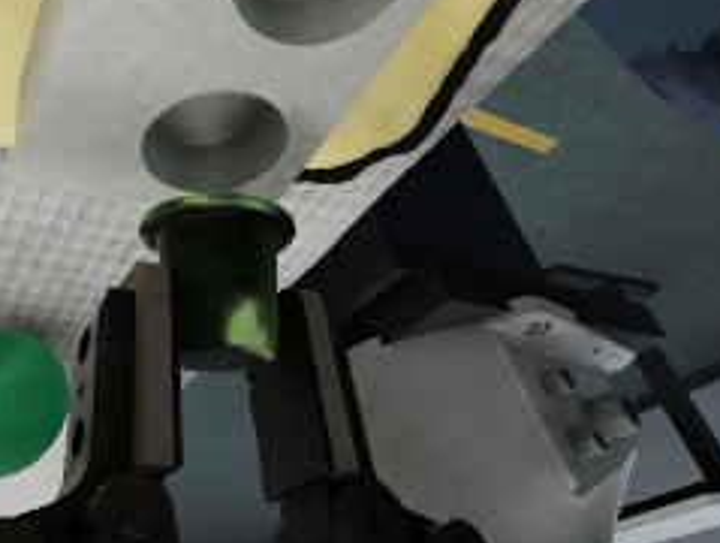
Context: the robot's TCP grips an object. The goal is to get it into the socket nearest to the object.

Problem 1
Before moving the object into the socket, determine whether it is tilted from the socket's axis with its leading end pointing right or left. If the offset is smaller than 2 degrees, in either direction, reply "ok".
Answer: right
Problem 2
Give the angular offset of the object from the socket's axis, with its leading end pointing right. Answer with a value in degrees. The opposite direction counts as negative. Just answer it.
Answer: 9
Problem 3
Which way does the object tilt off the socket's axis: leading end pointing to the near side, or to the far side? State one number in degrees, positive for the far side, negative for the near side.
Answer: -8
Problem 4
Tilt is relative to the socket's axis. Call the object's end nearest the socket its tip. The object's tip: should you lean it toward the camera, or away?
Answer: away
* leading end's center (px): (217, 229)
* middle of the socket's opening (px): (215, 146)
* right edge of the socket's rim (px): (288, 132)
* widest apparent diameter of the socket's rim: 149 px
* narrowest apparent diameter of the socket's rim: 99 px
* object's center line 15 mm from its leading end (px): (217, 294)
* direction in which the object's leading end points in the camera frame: [-0.02, -0.86, 0.51]
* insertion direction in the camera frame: [-0.16, -0.76, 0.63]
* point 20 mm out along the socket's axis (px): (228, 211)
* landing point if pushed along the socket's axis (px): (202, 147)
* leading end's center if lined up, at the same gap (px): (231, 227)
